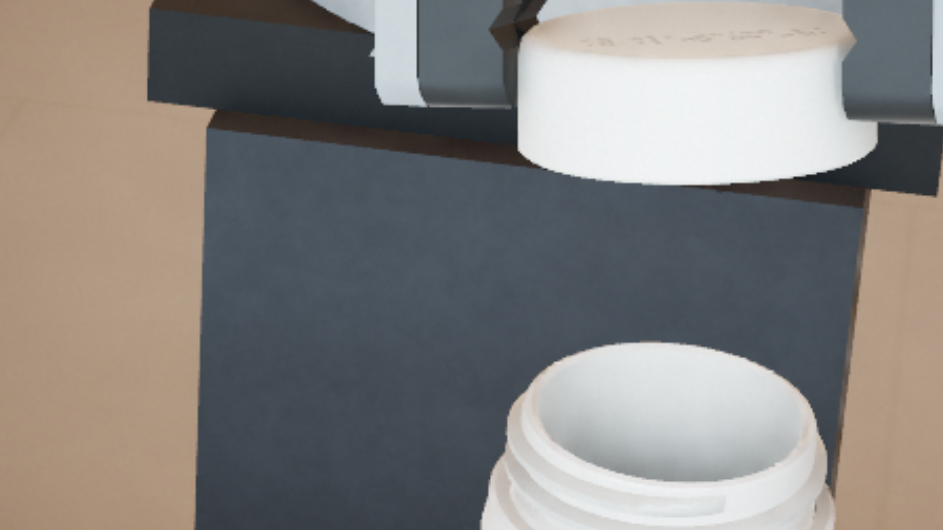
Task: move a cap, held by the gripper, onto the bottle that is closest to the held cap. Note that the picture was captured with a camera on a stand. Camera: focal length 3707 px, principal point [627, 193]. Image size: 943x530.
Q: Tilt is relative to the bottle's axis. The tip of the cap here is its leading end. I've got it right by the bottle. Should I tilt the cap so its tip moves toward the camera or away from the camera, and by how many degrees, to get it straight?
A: Tip away from the camera, 13°

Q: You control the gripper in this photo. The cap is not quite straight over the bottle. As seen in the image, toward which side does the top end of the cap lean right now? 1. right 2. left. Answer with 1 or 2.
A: 2

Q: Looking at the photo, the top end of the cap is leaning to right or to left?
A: left

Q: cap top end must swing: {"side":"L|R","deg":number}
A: {"side":"R","deg":6}
